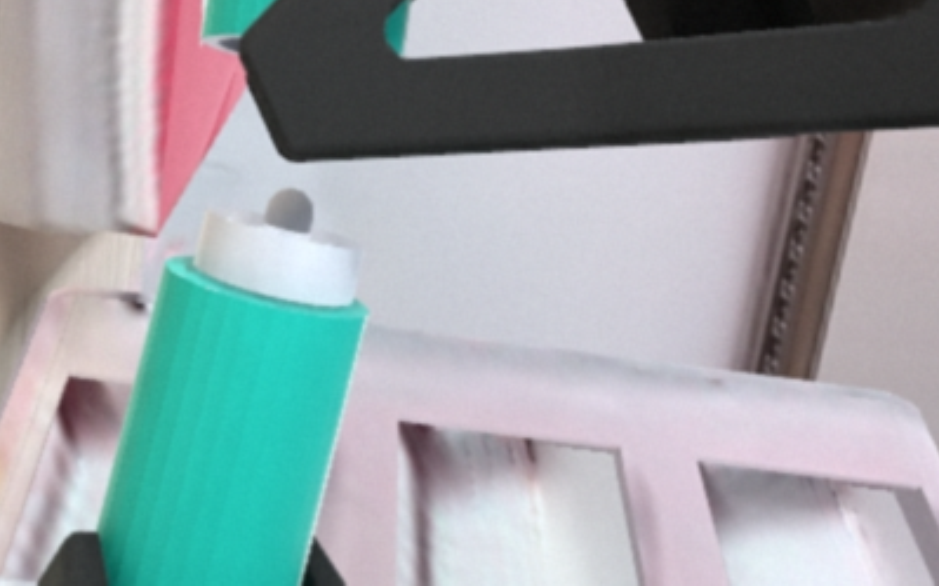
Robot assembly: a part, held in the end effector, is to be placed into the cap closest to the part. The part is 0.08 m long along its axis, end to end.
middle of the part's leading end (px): (295, 188)
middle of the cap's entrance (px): (301, 54)
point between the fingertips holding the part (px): (178, 549)
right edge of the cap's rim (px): (386, 66)
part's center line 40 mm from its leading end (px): (213, 512)
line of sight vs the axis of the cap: 82.6 degrees
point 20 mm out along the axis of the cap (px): (279, 213)
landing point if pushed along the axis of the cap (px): (314, 53)
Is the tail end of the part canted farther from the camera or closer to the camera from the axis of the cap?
farther
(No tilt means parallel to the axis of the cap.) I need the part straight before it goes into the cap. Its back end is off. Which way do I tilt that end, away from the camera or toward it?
Toward the camera.
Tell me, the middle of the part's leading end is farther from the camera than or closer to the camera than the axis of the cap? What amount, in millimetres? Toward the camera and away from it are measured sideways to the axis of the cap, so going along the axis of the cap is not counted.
Can't tell exactly from this view: somewhere between 9.0 mm closer and 1.0 mm farther. A closer look or another angle would help.
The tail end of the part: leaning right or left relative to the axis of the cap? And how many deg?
left, 6.2 degrees
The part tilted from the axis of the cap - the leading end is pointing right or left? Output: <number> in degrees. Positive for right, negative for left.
6.2
